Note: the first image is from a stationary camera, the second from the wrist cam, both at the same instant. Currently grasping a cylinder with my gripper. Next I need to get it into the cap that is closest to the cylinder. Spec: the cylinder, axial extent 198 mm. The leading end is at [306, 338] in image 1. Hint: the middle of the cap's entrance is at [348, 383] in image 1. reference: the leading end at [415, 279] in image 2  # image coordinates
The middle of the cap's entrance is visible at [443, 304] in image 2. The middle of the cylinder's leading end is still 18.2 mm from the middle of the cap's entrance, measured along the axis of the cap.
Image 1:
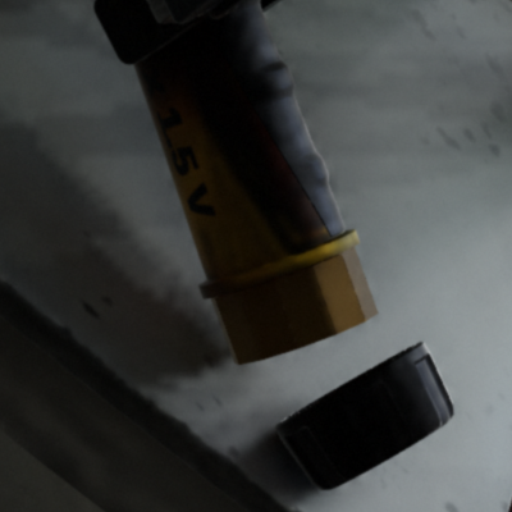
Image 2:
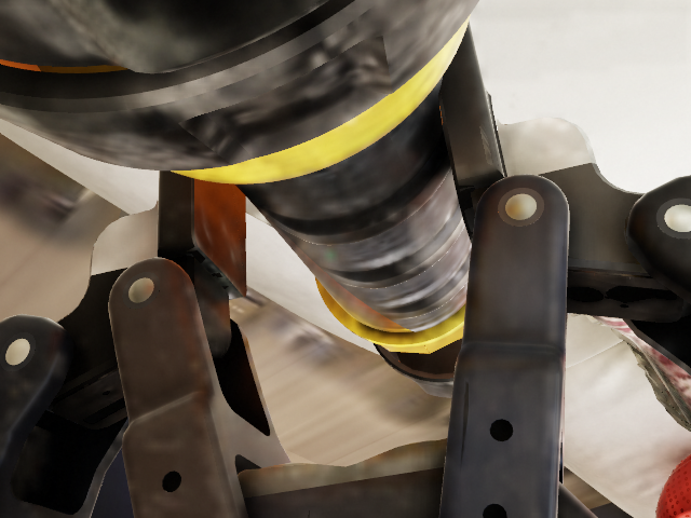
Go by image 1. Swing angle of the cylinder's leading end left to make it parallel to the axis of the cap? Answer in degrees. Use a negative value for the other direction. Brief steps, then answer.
Leading end at [306, 338]
50 mm back along its center line: [249, 181]
If it were straight, that would be at [223, 194]
The difference has a component of 28.9 px right
At about 3.34 px/mm, that's 28.9 / 3.34 = 8.7 mm
Its back end leans asin(8.7 / 50) = 10° that way, so its leading end points left
So: -10
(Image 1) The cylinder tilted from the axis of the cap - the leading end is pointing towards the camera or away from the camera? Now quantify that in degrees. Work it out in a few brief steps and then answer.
If it were straight, the cylinder would be seen about 90° from end-on
It's seen about 85° from end-on
Its back end leans 90 - 85 = 5° towards the camera, so its leading end points away from the camera
So: away, 5°
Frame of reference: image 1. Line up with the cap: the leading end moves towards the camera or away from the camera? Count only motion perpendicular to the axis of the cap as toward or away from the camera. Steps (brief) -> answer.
Image 1: leading end at [306, 338], cap at [348, 383]
Image 2: leading end at [415, 279], cap at [443, 304]
Let g be the gap along the axis, d the offset away from image 1's camera, and s the offset to the right in image 1
s ≈ -4.3 mm
In image 1 it looks 18.1 mm out along the axis: 1.0 g + 0.02 d = 18.1
In image 2 it looks -5.1 mm across the axis (right is positive): 0.88 d + 0.47 s = -5.1
Solving: g = 18.2 mm, d = -3.5 mm
So: away
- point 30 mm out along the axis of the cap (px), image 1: [298, 297]
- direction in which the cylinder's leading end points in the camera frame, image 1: [0.33, 0.93, 0.12]
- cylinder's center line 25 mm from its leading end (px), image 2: [402, 255]
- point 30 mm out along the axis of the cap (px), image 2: [425, 261]
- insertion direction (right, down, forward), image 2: [0.28, 0.47, 0.84]
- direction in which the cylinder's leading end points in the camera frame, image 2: [0.23, 0.30, 0.93]
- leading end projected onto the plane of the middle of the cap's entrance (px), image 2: [426, 304]
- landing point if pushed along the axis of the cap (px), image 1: [336, 390]
